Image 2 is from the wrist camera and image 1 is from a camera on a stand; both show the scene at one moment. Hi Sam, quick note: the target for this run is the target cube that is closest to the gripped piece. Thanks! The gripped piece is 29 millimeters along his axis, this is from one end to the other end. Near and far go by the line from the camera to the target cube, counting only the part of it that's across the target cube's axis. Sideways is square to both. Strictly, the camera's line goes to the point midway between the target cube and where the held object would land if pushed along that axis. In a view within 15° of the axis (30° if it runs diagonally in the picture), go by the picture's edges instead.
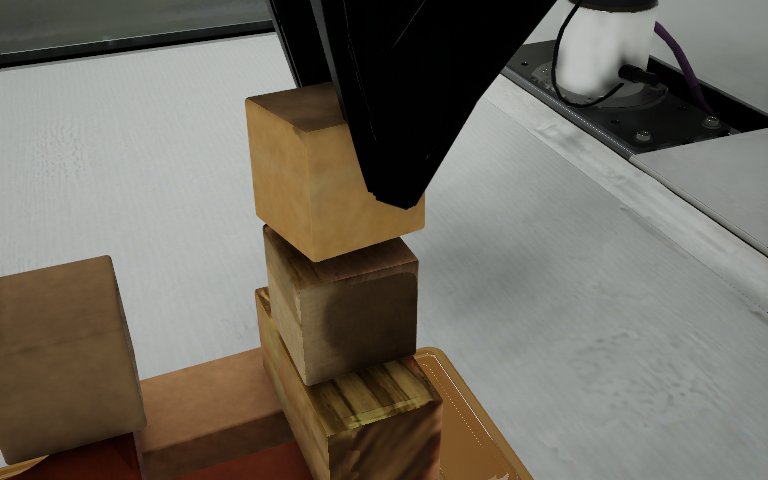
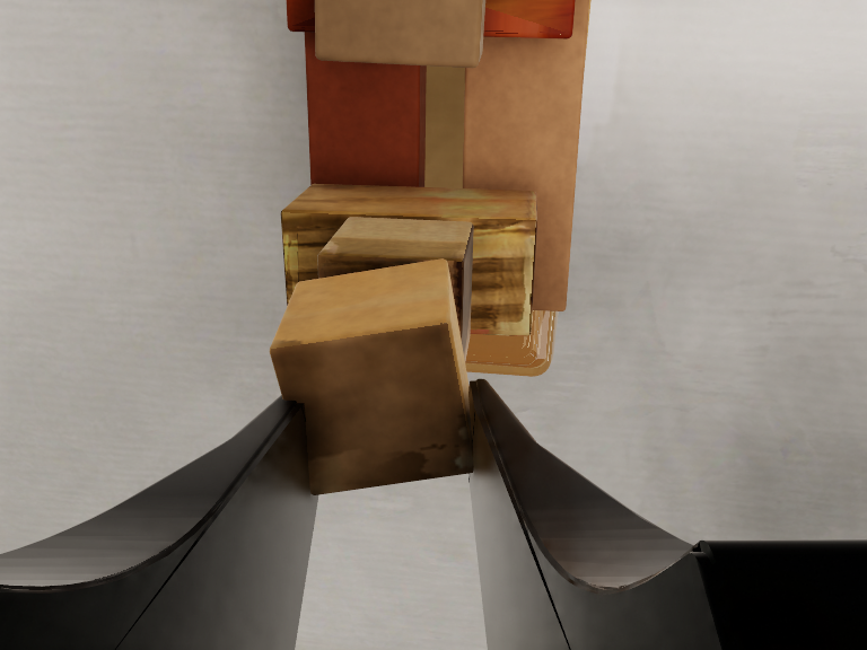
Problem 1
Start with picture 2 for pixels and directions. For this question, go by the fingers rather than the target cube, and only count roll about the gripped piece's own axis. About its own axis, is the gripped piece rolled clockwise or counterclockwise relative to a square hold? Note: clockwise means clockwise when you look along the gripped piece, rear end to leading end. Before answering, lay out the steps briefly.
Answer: Across its leading end, its midline runs from (312, 348) to (458, 325)
Square in the fingers, that would run from (311, 337) to (459, 336)
So it's rolled about 9° counterclockwise
Final answer: Counterclockwise

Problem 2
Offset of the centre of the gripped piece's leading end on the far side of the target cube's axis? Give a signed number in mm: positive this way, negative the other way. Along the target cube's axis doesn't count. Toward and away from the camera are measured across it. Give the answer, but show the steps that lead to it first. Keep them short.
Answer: Picture 2: leading end at (385, 337), target cube at (389, 326)
Picture 1: leading end at (338, 223), target cube at (337, 240)
Let g be the gap along the axis, d the offset away from picture 2's camera, and s the offset to the right in picture 2
s ≈ 0.0 mm
In picture 2 it looks 2.3 mm out along the axis: 0.41 g + 0.91 d = 2.3
In picture 1 it looks 3.9 mm out along the axis: 0.83 g - 0.02 d + 0.55 s = 3.9
Solving: g = 4.7 mm, d = 0.4 mm
Final answer: 0.4

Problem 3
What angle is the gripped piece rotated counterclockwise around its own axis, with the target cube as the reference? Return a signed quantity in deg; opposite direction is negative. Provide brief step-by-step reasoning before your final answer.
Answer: Across its leading end, its midline runs from (312, 348) to (458, 325)
Matched to the target cube, that would run from (311, 336) to (459, 337)
So it's rolled about 10° counterclockwise
Final answer: 10

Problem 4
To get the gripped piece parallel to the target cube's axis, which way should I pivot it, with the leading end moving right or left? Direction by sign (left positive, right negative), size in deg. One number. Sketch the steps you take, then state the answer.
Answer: Leading end at (385, 337)
20 mm back along its center line: (379, 387)
If it were straight, that would be at (366, 382)
The difference has a component of 13.7 px right
At about 5.81 px/mm, that's 13.7 / 5.81 = 2.4 mm
Its rear end leans asin(2.4 / 20) = 7° that way, so its leading end points left
Final answer: -7
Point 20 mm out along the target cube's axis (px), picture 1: (334, 164)
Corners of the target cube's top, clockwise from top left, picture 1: (260, 223), (371, 198), (421, 258), (297, 290)
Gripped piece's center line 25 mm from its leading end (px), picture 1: (333, 118)
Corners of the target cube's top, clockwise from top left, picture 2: (315, 253), (464, 259), (460, 395), (321, 387)
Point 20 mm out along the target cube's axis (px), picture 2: (372, 369)
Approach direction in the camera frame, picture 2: [0.11, -0.38, 0.92]
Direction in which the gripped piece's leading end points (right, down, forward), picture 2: [0.00, -0.42, 0.91]
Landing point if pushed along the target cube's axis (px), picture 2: (389, 328)
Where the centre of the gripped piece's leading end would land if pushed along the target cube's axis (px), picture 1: (339, 240)
